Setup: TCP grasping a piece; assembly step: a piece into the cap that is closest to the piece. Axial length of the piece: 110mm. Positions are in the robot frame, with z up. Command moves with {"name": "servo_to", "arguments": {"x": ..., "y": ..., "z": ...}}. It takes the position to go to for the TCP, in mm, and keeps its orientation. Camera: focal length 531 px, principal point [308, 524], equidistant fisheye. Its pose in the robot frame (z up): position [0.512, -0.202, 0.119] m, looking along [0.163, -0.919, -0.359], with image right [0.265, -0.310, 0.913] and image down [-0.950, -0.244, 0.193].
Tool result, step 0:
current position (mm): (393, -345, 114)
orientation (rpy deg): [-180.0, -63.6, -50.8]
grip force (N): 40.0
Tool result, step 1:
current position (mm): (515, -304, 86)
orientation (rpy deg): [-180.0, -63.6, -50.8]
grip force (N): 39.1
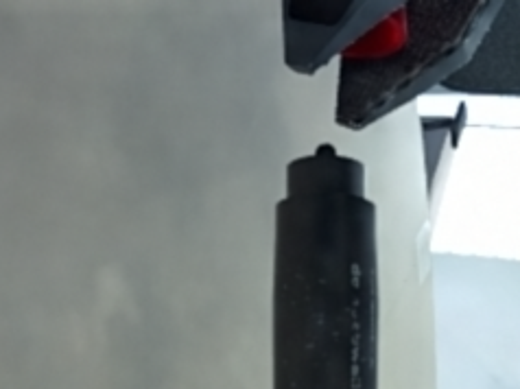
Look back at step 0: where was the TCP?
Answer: (393, -345, 114)
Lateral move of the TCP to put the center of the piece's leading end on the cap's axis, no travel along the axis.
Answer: {"name": "servo_to", "arguments": {"x": 514, "y": -302, "z": 90}}
